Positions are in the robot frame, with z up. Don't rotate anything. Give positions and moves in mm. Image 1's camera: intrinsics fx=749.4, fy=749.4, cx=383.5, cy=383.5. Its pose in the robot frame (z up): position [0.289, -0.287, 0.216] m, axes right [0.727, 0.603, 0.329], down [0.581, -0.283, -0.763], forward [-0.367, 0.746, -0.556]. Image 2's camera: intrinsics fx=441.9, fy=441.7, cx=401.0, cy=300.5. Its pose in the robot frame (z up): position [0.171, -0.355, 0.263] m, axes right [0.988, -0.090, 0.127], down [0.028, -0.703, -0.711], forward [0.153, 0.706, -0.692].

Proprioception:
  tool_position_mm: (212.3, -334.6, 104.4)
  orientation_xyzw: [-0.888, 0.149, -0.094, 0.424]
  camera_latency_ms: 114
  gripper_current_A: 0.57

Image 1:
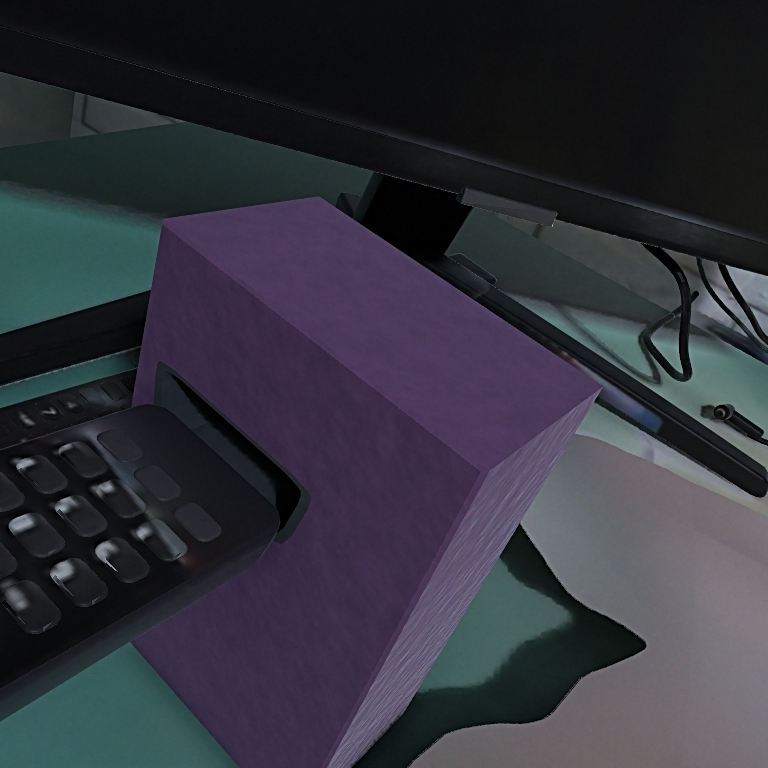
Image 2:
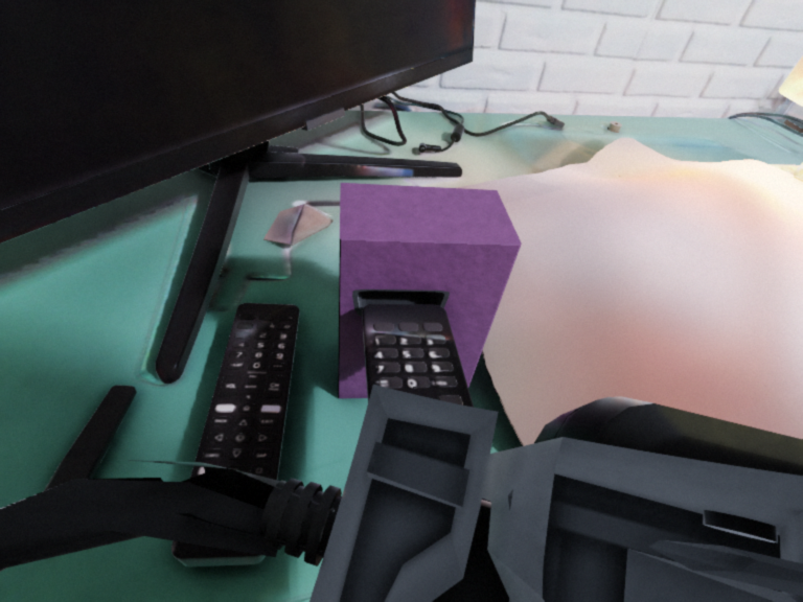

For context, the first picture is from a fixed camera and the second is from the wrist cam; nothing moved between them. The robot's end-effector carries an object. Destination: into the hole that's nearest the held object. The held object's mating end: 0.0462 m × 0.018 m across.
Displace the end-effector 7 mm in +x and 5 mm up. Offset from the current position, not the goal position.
(7.0, 0.0, 5.0)

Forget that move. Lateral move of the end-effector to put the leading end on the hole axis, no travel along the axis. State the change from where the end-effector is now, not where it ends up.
(-1.6, 0.0, 5.7)

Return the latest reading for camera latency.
114 ms
